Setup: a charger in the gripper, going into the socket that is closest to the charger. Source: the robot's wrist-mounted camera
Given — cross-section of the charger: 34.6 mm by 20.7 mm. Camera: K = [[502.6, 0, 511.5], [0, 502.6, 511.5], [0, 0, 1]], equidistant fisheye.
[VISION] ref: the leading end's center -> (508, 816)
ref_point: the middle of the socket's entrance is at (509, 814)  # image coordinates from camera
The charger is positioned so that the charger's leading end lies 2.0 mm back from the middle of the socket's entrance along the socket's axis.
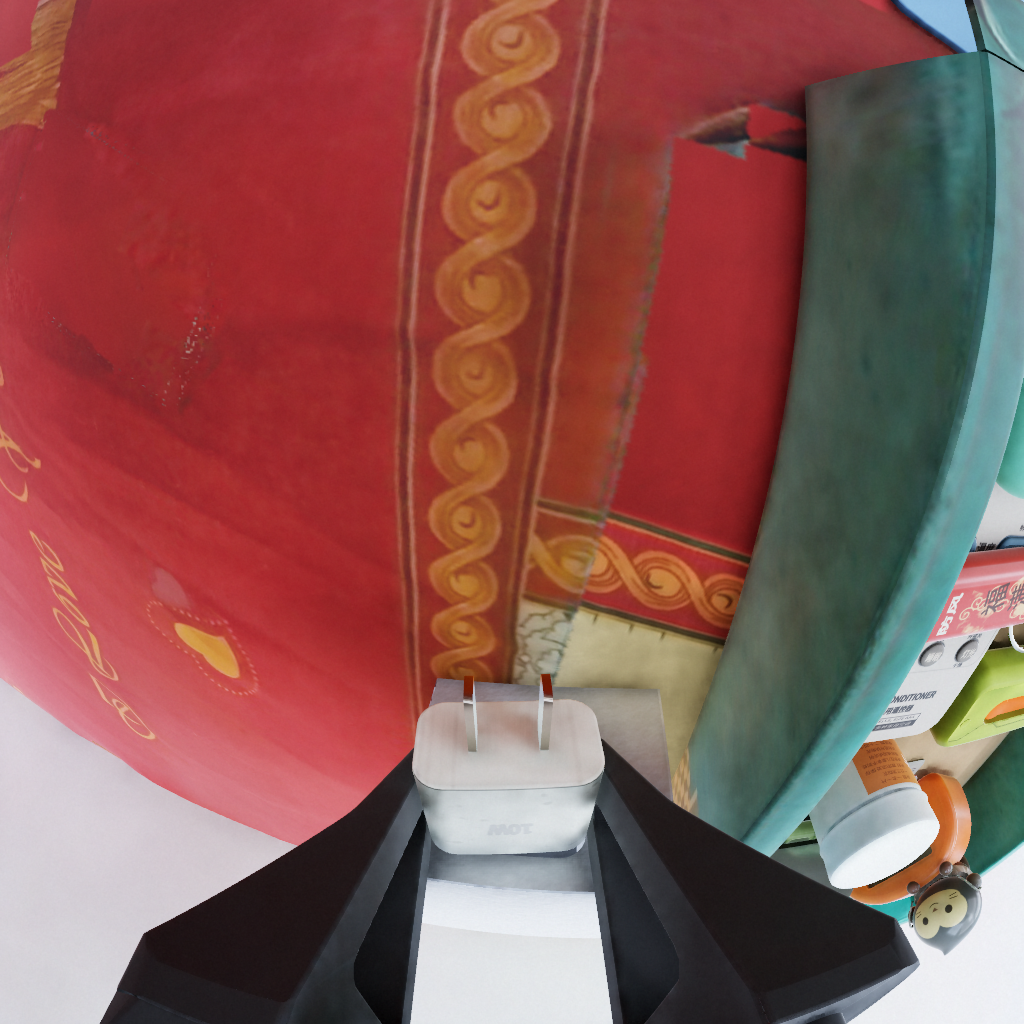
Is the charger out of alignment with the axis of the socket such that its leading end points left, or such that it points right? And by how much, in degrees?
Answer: Left, 1°
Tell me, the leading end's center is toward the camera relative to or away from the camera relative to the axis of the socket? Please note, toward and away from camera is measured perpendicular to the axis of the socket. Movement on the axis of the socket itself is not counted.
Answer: Toward
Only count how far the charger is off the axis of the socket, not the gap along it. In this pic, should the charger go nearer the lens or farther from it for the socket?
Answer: Farther
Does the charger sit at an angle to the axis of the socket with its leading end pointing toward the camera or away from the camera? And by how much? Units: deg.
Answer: Toward, 1°
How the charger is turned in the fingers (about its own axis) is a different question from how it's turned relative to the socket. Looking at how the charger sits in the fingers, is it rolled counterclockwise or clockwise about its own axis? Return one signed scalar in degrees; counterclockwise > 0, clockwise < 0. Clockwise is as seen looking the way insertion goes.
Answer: 1
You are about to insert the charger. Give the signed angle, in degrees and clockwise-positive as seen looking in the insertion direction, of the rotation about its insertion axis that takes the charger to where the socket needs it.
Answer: +8°
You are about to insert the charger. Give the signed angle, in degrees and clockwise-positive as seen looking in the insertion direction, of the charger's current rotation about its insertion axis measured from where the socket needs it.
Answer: -8°
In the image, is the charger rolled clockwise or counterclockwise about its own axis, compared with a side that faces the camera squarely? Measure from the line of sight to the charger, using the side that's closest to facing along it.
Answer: Counterclockwise
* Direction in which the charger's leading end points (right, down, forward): [0.00, 0.88, 0.47]
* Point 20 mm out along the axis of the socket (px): (507, 772)
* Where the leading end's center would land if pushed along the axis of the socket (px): (508, 819)
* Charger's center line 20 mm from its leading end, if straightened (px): (505, 773)
